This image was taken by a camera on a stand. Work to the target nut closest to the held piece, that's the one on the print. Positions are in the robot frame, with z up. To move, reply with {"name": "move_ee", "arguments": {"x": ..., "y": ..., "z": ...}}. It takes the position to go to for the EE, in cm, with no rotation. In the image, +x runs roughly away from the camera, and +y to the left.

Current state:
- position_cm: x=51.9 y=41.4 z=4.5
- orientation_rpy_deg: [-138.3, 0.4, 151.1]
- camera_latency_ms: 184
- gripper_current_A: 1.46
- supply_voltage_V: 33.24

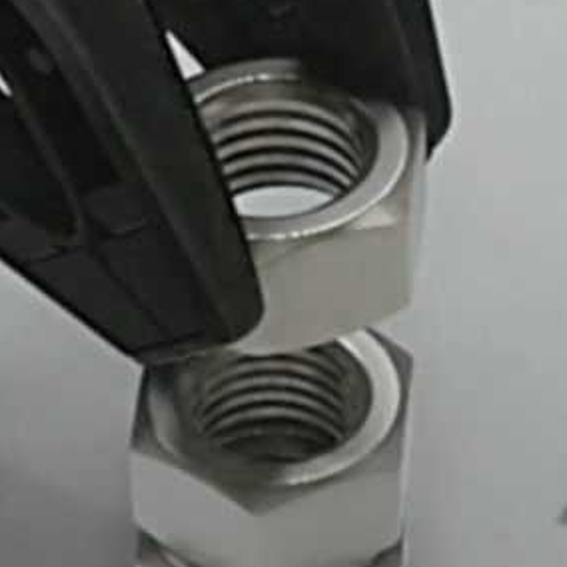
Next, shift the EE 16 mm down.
{"name": "move_ee", "arguments": {"x": 51.9, "y": 41.4, "z": 2.9}}

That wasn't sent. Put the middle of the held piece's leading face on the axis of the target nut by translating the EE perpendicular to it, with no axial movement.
{"name": "move_ee", "arguments": {"x": 51.9, "y": 41.4, "z": 4.5}}
